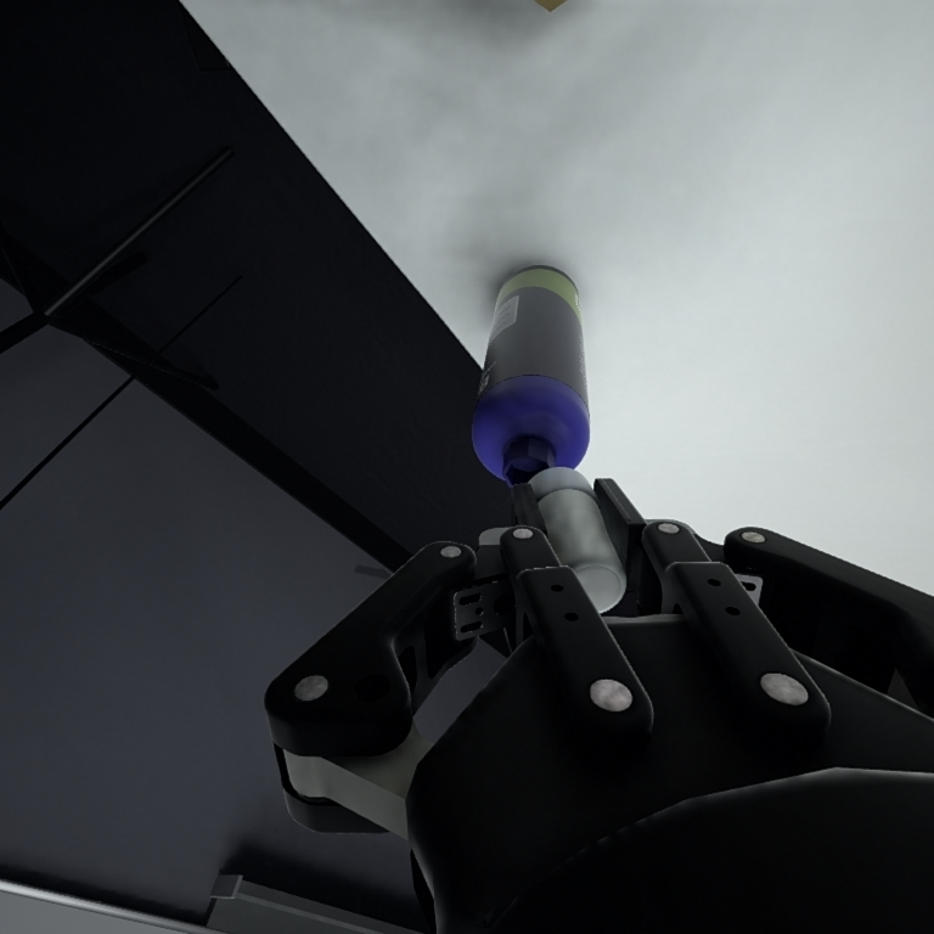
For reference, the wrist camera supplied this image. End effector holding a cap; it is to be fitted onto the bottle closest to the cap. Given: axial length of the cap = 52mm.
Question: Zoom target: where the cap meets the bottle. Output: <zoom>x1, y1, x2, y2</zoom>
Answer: <zoom>440, 350, 810, 720</zoom>
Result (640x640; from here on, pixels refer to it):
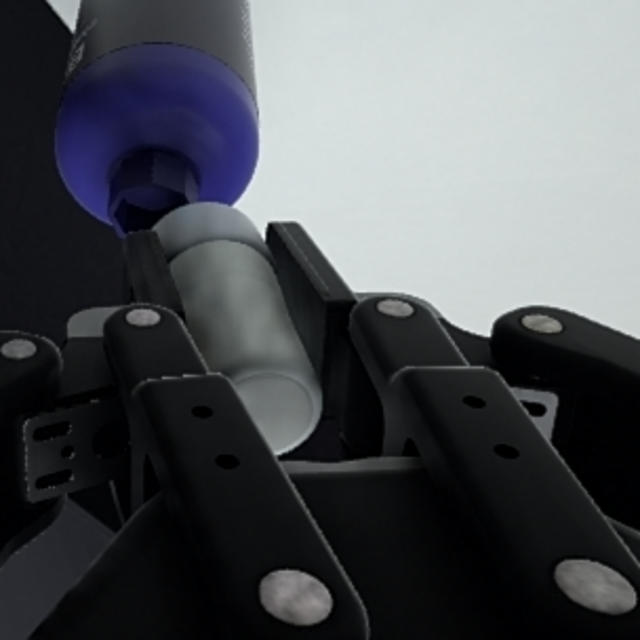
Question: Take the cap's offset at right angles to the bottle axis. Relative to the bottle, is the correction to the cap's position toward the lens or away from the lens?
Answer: Away from the lens
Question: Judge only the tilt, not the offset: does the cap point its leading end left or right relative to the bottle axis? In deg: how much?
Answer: left, 9.5°
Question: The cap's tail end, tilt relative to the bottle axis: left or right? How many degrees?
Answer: right, 9.5°
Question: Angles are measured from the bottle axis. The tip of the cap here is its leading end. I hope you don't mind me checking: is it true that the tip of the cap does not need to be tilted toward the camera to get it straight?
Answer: No
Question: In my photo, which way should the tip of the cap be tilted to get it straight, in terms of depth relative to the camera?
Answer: Toward the camera
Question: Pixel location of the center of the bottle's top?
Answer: (151, 215)
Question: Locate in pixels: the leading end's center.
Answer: (201, 256)
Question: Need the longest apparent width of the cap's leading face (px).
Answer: 123 px
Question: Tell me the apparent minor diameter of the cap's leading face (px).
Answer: 106 px
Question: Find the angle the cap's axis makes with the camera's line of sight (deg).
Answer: 29.7°
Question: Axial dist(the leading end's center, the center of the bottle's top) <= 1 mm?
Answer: no
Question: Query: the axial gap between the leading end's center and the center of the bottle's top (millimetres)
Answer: 15 mm
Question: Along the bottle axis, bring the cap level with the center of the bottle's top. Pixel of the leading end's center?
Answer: (201, 206)
